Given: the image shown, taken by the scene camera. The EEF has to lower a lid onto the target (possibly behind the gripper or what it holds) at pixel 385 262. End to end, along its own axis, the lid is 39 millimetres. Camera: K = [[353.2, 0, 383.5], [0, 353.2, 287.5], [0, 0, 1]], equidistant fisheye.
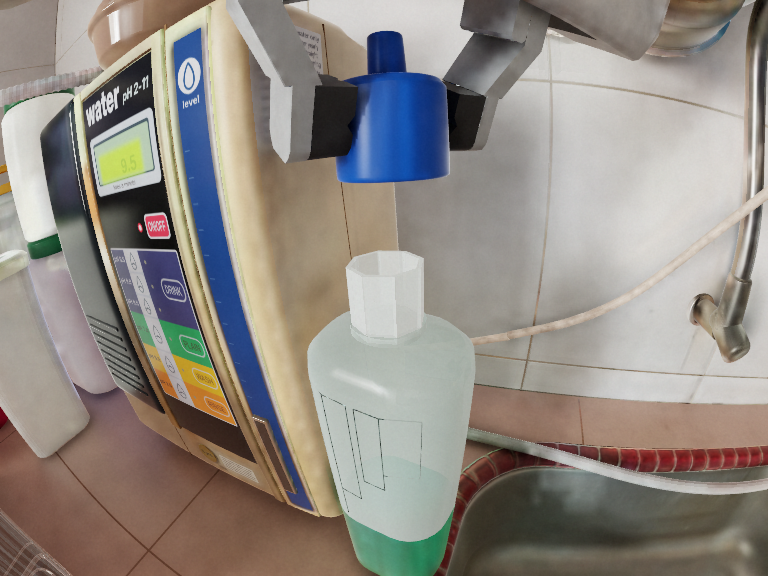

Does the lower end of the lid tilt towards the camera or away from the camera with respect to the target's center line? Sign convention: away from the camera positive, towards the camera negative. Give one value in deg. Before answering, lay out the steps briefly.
If it were straight, the lid would be seen about 83° from end-on
It's seen about 85° from end-on
Its top leans 85 - 83 = 2° away from the camera, so its lower end points towards the camera
Answer: -2

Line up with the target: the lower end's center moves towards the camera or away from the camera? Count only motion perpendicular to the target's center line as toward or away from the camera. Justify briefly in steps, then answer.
Lower end at (393, 176), target at (385, 262)
Gap along the axis ≈ 26.1 mm
Pushed straight on, it lands at (397, 270)
Its miss has a component of 8.5 px towards the camera
Scale that way ≈ 1.24 px/mm
Offset = 8.5 / 1.24 = 6.9 mm
Answer: away
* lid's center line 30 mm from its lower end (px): (386, 63)
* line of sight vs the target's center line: 70°
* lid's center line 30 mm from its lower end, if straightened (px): (387, 62)
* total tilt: 1°
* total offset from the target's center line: 7.7 mm
